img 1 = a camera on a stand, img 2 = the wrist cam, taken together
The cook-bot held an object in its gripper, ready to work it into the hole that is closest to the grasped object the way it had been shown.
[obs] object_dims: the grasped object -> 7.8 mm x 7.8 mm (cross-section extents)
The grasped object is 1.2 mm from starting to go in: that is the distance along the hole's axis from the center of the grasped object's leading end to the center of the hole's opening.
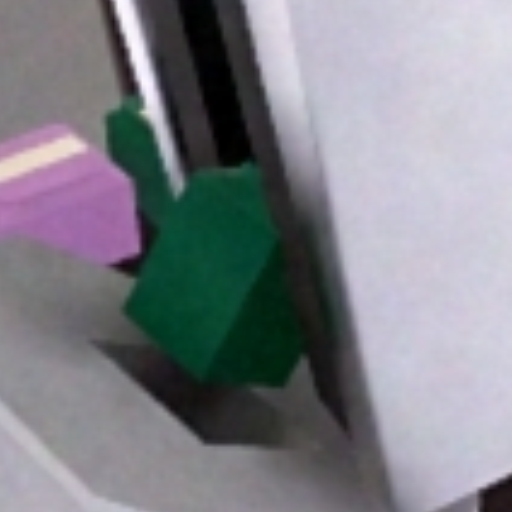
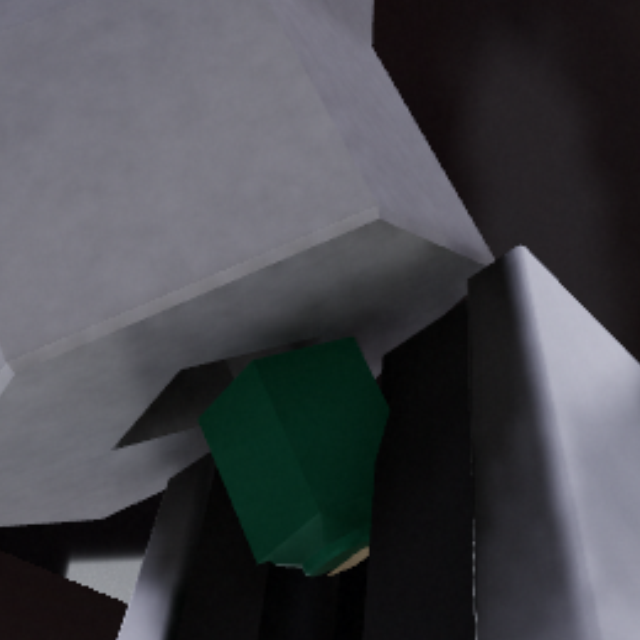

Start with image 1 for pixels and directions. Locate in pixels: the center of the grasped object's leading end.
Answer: (202, 350)
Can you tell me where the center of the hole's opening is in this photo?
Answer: (207, 395)
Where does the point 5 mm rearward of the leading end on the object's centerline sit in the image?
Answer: (240, 279)
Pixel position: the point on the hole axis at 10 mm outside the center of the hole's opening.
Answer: (288, 246)
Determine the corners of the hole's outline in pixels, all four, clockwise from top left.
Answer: (86, 338), (209, 353), (325, 450), (205, 445)
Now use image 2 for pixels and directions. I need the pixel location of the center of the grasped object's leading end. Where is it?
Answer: (275, 377)
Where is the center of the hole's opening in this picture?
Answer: (217, 392)
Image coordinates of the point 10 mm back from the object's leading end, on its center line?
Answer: (343, 528)
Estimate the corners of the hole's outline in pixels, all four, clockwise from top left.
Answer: (180, 369), (325, 334), (249, 412), (110, 451)
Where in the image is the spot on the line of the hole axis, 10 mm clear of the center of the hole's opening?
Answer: (282, 541)
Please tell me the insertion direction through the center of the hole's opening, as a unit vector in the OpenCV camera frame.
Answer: [-0.43, -0.79, 0.44]
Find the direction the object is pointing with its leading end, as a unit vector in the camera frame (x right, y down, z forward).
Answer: [-0.42, -0.79, 0.44]
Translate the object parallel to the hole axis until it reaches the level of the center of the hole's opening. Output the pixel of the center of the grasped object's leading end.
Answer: (267, 360)
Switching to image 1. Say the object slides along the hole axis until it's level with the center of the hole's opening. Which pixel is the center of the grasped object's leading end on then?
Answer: (194, 366)
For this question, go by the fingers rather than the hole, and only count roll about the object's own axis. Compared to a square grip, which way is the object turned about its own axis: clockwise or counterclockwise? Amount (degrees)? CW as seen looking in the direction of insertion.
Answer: Counterclockwise, 21 deg
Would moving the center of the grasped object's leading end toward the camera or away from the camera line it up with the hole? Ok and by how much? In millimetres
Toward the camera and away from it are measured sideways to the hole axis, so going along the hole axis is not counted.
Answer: Toward, 3.7 mm
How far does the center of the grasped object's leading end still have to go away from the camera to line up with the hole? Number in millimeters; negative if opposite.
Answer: -3.7
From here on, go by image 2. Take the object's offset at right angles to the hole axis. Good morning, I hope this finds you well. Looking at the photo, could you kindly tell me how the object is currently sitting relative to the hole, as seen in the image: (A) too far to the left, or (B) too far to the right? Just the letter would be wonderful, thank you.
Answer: B
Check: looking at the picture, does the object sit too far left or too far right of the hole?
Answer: Too far right
